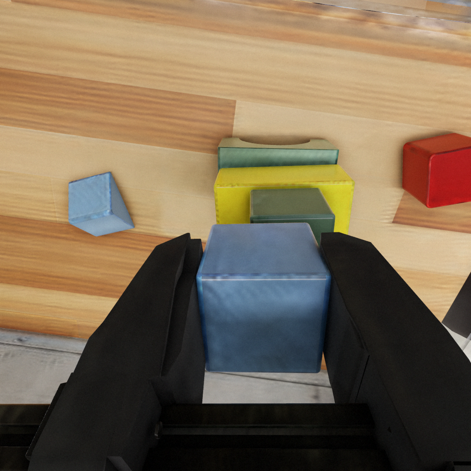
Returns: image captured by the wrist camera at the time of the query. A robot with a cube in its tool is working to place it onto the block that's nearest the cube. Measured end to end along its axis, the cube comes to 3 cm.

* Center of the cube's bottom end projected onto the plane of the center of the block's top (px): (259, 242)
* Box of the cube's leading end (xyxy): [211, 221, 309, 301]
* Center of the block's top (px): (291, 253)
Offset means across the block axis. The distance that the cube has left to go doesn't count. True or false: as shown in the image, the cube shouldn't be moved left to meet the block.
True
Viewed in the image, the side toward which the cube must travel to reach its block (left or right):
Right
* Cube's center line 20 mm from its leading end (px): (261, 302)
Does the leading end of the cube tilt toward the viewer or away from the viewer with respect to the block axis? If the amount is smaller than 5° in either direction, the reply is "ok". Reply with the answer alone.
ok
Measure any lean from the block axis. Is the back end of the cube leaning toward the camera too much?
Yes
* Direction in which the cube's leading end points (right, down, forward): [0.04, -0.41, 0.91]
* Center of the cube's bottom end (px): (259, 264)
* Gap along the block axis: 14.1 mm
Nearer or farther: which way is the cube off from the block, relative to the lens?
Nearer
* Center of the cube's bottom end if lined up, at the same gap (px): (295, 275)
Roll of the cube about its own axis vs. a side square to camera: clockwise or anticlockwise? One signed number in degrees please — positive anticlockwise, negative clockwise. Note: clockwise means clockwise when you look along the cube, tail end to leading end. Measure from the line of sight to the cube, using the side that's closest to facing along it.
-3
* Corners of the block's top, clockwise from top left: (249, 216), (336, 214), (329, 286), (251, 286)
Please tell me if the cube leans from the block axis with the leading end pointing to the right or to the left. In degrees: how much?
Left, 1°
